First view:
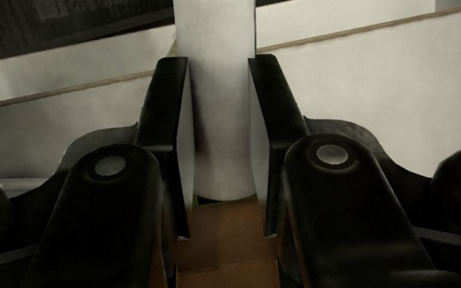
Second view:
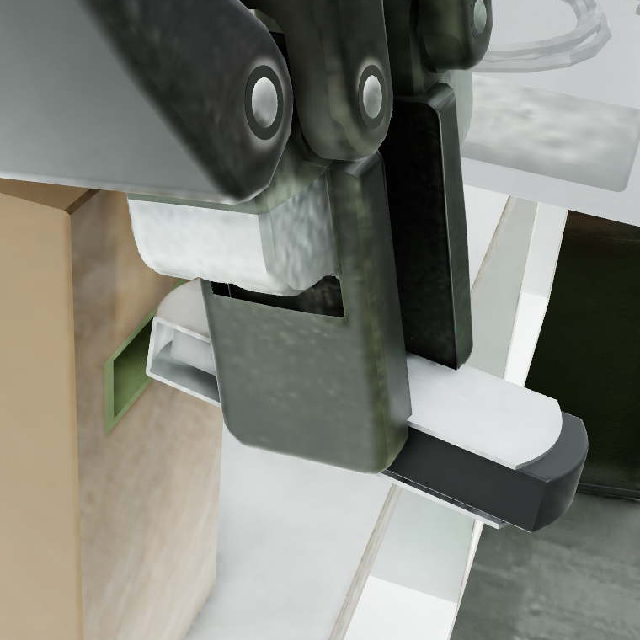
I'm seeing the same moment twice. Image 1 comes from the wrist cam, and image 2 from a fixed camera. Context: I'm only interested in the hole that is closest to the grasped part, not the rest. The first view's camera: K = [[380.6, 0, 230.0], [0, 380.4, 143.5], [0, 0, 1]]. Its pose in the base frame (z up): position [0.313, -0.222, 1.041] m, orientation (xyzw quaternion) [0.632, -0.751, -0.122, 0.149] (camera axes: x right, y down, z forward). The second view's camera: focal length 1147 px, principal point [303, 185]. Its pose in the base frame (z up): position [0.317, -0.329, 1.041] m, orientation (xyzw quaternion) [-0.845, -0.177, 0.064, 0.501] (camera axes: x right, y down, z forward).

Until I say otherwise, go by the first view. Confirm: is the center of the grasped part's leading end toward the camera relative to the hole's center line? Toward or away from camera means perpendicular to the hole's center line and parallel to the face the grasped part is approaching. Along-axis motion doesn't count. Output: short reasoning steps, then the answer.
The first view: leading end at [226, 198], hole at [226, 192]
The second view: leading end at [162, 311], hole at [147, 351]
Let g be the gap along the axis, d the offset away from the first view's camera, and s the offset to the right in the first view
s ≈ -0.3 mm
In the first view it looks -1.6 mm out along the axis: 0.87 g + 0.49 d = -1.6
In the second view it looks -5.4 mm across the axis (down is positive): 0.73 d + 0.68 s = -5.4
Solving: g = 2.2 mm, d = -7.1 mm
Answer: yes

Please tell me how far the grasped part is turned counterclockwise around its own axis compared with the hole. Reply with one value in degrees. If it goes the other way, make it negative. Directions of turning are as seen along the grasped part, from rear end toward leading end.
-10

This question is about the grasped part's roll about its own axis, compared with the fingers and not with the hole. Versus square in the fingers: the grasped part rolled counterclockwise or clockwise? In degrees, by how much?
9° clockwise

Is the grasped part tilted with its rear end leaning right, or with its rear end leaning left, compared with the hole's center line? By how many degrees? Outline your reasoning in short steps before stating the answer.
Leading end at [226, 198]
30 mm back along its center line: [221, 87]
If it were straight, that would be at [206, 90]
The difference has a component of 14.8 px right
At about 4.19 px/mm, that's 14.8 / 4.19 = 3.5 mm
Its rear end leans asin(3.5 / 30) = 7° that way, so its leading end points left
Answer: 7° right

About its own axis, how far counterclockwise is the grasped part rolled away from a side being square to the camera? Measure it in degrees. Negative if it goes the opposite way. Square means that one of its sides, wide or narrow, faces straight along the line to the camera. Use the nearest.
-8

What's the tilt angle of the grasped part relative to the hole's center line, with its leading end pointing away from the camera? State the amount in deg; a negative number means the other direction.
-1

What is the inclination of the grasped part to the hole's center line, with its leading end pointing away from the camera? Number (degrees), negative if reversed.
-1
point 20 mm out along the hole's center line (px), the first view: [214, 127]
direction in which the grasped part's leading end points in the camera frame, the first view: [0.04, 0.93, 0.35]
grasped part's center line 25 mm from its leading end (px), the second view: [332, 381]
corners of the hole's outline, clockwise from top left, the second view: [179, 287], [177, 342], [113, 419], [113, 361]
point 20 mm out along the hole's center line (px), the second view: [285, 394]
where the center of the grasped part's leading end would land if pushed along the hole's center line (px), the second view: [147, 307]
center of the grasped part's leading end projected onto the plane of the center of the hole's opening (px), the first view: [228, 205]
